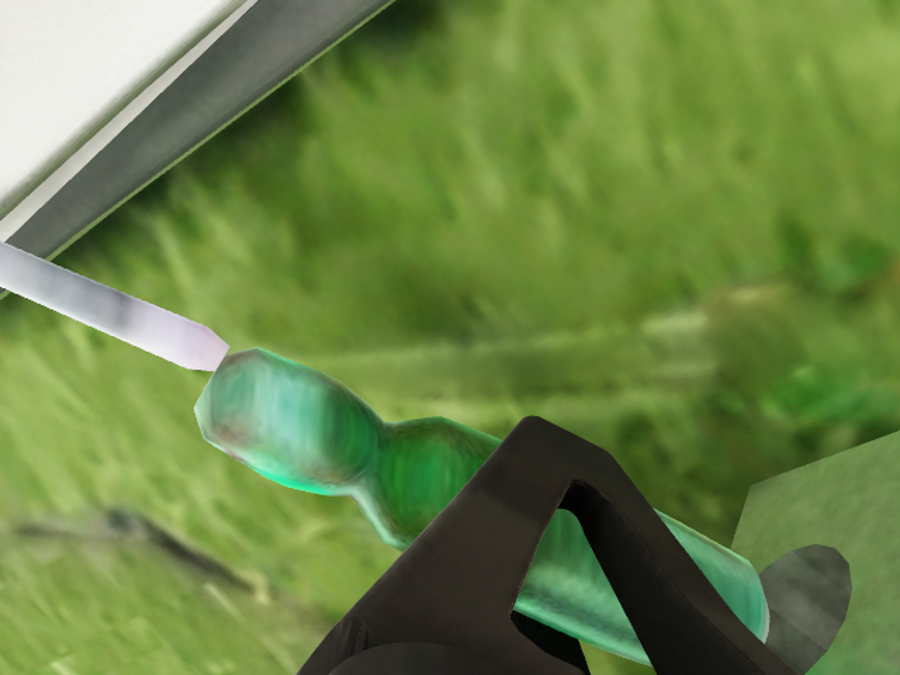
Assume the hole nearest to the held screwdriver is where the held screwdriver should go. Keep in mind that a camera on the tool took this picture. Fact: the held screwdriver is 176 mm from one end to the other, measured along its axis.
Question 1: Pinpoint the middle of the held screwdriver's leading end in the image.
(747, 633)

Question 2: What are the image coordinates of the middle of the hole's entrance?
(783, 616)

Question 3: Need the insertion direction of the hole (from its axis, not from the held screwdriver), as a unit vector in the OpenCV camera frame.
[0.78, 0.60, 0.14]

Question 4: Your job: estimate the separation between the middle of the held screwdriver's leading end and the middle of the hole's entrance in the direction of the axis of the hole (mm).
5

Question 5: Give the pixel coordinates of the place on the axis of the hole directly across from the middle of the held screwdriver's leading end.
(760, 598)

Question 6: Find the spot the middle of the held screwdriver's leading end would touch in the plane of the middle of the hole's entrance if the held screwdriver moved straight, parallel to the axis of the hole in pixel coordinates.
(771, 652)

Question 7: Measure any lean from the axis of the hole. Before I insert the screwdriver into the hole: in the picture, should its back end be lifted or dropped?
Lifted

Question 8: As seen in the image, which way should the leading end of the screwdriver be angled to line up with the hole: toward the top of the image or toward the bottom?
bottom

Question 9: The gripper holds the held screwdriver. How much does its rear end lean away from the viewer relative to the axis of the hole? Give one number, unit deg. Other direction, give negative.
-2

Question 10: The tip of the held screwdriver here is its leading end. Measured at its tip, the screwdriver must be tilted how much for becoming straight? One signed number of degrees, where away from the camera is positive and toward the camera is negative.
-2°

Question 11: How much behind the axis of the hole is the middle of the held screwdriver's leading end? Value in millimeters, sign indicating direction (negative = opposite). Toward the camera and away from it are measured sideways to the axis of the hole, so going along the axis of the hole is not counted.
-3

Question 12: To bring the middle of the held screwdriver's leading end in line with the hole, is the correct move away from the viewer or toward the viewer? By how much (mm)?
3 mm away

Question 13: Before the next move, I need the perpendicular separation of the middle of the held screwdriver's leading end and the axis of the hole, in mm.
6
